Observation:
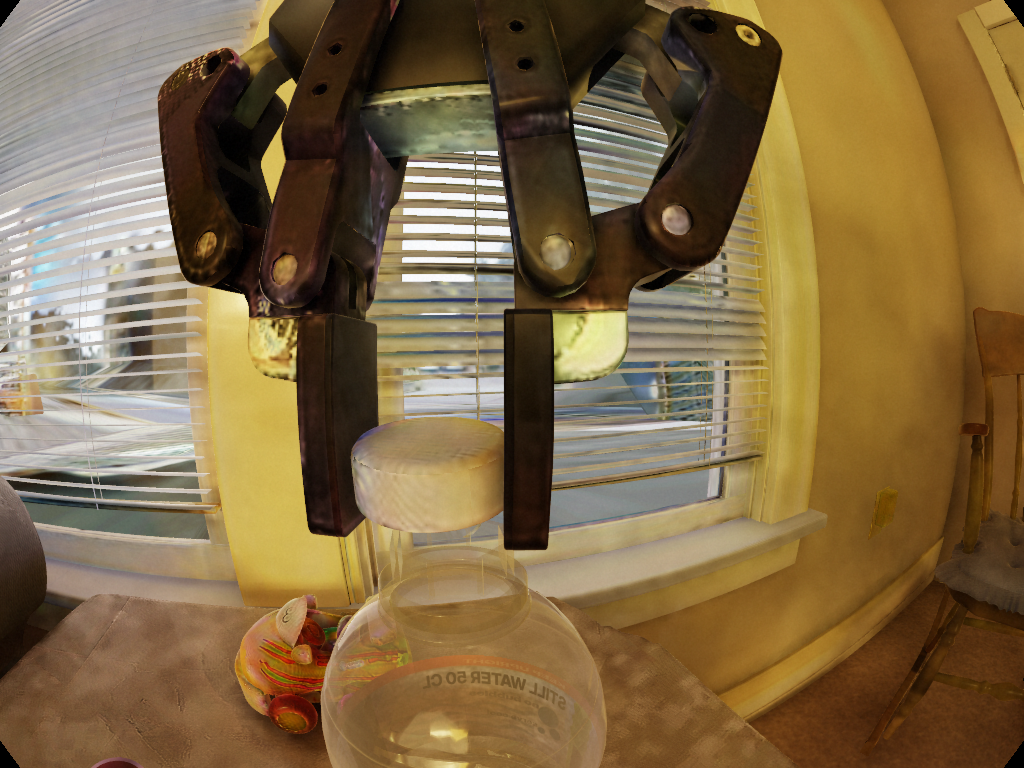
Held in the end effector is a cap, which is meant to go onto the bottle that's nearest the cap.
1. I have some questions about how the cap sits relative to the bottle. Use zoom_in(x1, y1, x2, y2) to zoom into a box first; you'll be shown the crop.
zoom_in(310, 380, 550, 620)
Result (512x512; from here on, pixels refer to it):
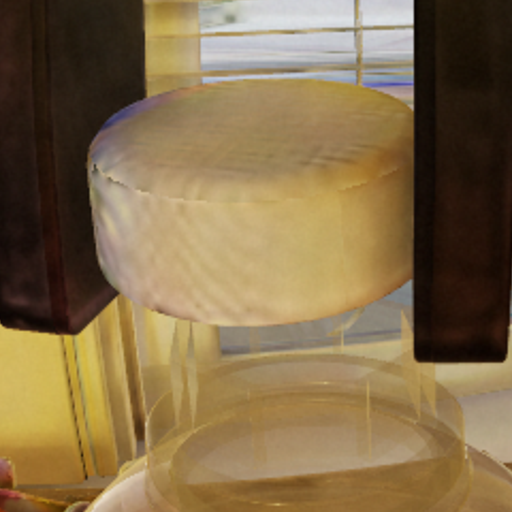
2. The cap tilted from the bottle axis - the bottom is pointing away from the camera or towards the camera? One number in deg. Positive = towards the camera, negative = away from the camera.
-9
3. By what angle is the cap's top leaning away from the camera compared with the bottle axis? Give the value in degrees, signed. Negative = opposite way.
-9
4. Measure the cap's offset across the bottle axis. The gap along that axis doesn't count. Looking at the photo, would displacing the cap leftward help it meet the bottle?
No
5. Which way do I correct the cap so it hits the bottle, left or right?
right
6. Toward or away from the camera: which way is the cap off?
Away from the camera
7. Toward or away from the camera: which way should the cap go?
Toward the camera
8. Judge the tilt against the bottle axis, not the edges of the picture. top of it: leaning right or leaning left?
left
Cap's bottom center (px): [265, 239]
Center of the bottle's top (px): [300, 333]
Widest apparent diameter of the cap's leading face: 337 px
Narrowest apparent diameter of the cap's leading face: 151 px
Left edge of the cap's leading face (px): [100, 245]
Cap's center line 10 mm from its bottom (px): [257, 131]
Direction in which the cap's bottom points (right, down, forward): [0.01, 0.98, 0.21]
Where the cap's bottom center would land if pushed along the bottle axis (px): [270, 328]
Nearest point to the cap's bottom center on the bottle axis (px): [296, 244]
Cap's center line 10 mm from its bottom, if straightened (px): [261, 126]
